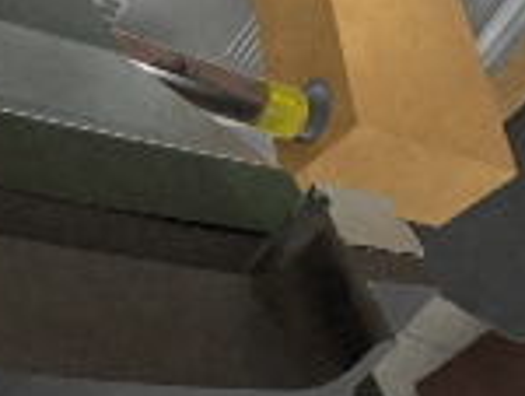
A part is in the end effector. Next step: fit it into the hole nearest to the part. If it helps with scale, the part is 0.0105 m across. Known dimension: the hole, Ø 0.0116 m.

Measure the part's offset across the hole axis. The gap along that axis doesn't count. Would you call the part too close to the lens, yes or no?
Yes

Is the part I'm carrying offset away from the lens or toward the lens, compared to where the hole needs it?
It's offset toward the lens.

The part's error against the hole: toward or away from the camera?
Toward

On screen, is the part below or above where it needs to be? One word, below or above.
below
